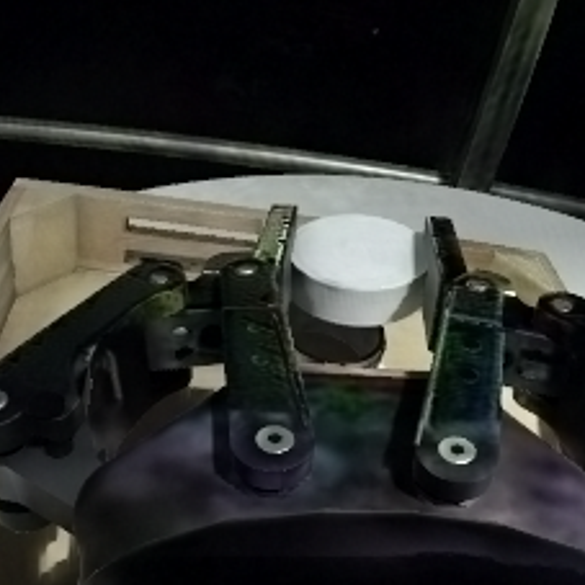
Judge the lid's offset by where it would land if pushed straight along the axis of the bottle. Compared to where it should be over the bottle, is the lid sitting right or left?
right
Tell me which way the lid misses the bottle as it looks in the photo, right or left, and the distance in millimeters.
Right, 3.9 millimeters
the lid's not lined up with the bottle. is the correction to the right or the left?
to the left
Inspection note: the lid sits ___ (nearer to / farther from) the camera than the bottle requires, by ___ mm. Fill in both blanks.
Nearer to, 3.8 mm
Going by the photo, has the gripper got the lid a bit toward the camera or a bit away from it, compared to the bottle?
A bit toward the camera, 3.8 mm.
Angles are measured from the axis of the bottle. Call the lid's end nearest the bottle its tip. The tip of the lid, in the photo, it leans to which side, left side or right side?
right
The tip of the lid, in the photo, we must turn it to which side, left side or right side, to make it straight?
left
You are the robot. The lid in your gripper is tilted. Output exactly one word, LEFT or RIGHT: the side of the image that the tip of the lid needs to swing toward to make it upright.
LEFT
